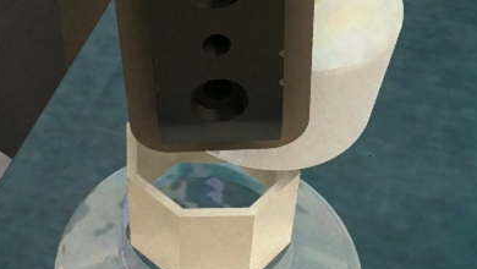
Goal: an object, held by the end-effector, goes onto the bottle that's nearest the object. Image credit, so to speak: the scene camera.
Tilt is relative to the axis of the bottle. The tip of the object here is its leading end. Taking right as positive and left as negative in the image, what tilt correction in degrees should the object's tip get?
6°

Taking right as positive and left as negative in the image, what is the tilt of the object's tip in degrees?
-6°

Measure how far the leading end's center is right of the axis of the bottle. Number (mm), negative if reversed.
7.0

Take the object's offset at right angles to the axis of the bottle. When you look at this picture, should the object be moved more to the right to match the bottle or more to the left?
left

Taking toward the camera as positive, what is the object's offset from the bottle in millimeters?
-7.7 mm

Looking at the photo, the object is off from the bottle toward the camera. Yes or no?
No

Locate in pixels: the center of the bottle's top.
[210, 147]

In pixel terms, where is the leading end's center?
[259, 90]

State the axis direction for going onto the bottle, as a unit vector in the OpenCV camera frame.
[0.07, 0.73, 0.68]

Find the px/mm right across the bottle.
6.6

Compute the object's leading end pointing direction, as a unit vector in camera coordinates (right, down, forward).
[-0.03, 0.72, 0.69]

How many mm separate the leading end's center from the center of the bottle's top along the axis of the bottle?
5.0 mm

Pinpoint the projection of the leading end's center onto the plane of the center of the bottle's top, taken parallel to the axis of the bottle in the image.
[257, 112]

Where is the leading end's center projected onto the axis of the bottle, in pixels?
[211, 125]

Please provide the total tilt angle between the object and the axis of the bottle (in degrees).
6°
